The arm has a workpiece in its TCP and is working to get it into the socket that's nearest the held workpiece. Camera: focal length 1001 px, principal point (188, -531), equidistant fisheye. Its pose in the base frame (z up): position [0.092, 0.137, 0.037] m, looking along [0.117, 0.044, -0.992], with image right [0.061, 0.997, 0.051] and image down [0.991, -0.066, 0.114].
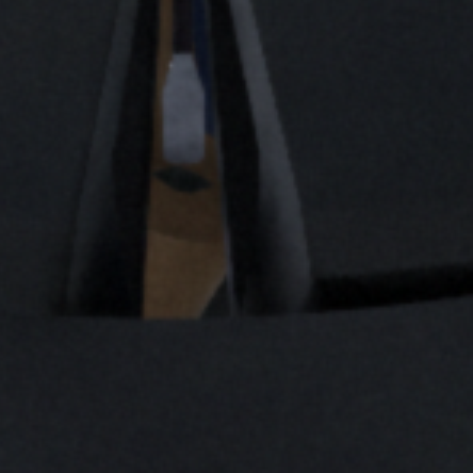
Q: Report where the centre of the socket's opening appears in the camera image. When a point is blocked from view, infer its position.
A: (182, 179)
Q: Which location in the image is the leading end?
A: (184, 163)
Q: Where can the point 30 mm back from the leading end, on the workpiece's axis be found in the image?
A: (182, 26)
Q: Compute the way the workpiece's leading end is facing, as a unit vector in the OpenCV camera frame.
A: [0.00, 0.98, 0.17]
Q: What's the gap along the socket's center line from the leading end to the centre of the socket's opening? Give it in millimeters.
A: 2 mm
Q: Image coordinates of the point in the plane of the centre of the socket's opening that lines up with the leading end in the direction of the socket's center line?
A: (180, 170)
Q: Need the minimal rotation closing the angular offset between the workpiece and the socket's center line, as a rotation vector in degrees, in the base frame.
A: [-1, -3, -19]
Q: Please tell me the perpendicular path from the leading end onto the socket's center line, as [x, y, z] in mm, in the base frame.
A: [0.1, 0.2, 2.1]
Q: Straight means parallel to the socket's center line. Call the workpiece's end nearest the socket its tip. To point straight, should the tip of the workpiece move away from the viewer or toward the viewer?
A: toward
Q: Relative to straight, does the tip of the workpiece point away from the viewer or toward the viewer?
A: away
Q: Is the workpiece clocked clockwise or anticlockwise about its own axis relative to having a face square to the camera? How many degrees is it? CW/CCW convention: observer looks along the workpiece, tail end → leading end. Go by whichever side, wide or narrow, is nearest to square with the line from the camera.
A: Can't tell exactly from this view: somewhere between 15° clockwise and 14° anticlockwise. I'd look again from closer, or from another side.
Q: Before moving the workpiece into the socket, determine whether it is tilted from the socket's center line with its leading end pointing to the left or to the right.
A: Right
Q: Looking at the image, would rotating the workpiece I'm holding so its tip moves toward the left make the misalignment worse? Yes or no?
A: No
